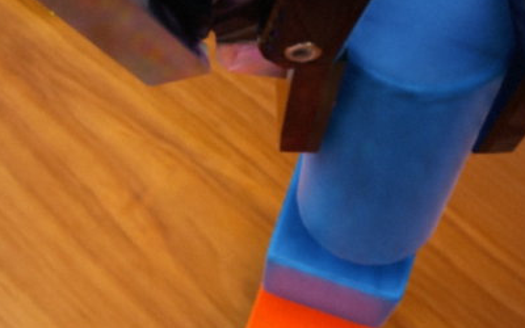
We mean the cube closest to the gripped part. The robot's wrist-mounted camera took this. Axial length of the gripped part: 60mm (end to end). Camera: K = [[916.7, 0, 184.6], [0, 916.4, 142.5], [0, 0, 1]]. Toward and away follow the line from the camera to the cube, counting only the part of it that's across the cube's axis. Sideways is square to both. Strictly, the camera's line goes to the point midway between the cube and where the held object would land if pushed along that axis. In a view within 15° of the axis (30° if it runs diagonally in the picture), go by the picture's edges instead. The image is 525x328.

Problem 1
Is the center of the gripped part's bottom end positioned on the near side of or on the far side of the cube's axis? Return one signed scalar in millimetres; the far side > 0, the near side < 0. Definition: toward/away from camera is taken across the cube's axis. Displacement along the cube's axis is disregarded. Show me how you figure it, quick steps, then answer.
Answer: Lower end at x=367, y=200, cube at x=352, y=216
Gap along the axis ≈ 3.7 mm
Pushed straight on, it lands at x=365, y=206
Its miss has a component of 14.1 px to the far side
Scale that way ≈ 4.39 px/mm
Offset = 14.1 / 4.39 = 3.2 mm
Final answer: 3.2
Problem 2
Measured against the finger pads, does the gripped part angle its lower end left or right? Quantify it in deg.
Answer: 0°
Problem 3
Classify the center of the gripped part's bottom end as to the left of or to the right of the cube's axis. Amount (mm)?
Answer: right, 1.6 mm
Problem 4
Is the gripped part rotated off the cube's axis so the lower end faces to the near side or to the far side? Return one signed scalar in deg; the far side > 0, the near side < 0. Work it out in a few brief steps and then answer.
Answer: If it were straight, the gripped part would be seen about 21° from end-on
It's seen about 30° from end-on
Its back end leans 30 - 21 = 9° to the far side, so its lower end points to the near side
Final answer: -9
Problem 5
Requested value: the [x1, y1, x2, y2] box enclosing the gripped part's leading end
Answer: [296, 140, 439, 266]
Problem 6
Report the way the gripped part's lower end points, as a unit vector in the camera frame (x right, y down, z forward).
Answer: [0.02, 0.52, 0.85]
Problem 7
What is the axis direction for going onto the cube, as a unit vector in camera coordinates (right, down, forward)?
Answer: [0.04, 0.38, 0.92]
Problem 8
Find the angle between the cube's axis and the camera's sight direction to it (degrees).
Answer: 20°
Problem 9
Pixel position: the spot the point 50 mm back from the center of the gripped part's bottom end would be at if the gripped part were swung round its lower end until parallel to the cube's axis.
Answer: x=412, y=98
